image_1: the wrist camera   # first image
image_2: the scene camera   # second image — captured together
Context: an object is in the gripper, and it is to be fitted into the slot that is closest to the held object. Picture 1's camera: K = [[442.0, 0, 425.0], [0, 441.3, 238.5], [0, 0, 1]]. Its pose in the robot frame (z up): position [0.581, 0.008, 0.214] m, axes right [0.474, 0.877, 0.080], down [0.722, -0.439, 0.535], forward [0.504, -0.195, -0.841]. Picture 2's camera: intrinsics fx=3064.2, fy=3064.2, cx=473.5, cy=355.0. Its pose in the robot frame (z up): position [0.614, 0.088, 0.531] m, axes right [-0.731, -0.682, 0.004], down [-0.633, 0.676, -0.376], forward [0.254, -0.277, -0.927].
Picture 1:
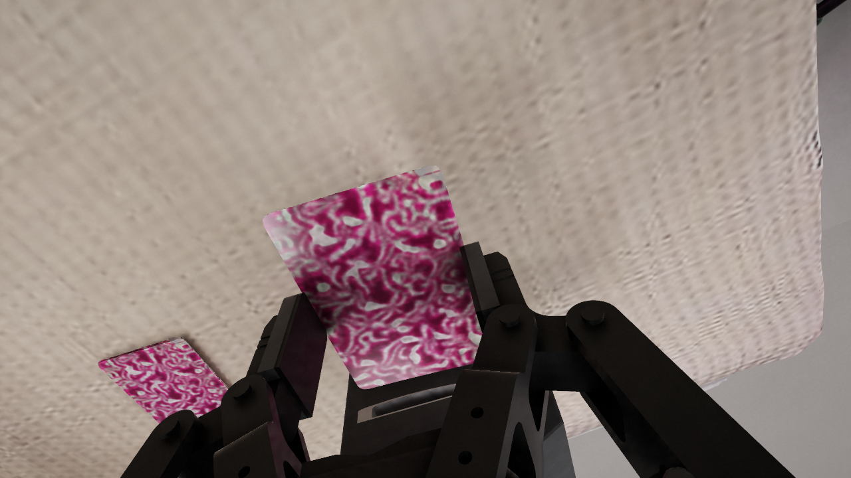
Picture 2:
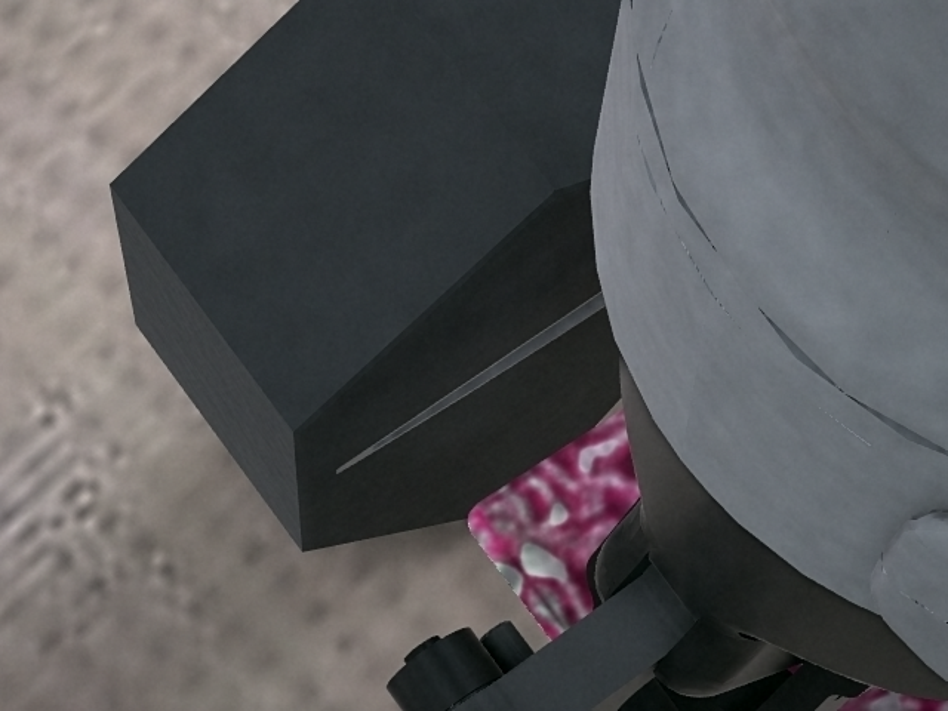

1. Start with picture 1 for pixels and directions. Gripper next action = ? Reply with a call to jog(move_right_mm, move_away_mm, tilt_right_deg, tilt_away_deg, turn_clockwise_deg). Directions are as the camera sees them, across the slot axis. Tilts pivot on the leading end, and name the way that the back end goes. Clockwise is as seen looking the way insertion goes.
jog(1.9, 3.4, -1, 0, 0)
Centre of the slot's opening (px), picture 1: (441, 392)
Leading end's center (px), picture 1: (428, 374)
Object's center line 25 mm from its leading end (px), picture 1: (409, 331)
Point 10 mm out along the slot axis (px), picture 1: (434, 377)
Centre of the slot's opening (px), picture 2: (540, 341)
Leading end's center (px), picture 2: (613, 414)
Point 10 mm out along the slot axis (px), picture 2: (578, 389)
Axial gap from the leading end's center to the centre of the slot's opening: 18 mm
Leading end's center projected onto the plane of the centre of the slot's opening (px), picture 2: (546, 328)
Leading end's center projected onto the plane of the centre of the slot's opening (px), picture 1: (440, 399)

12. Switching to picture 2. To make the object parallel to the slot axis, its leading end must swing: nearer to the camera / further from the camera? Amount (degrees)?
0 degrees

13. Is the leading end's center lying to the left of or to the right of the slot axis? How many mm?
Right, 2 mm
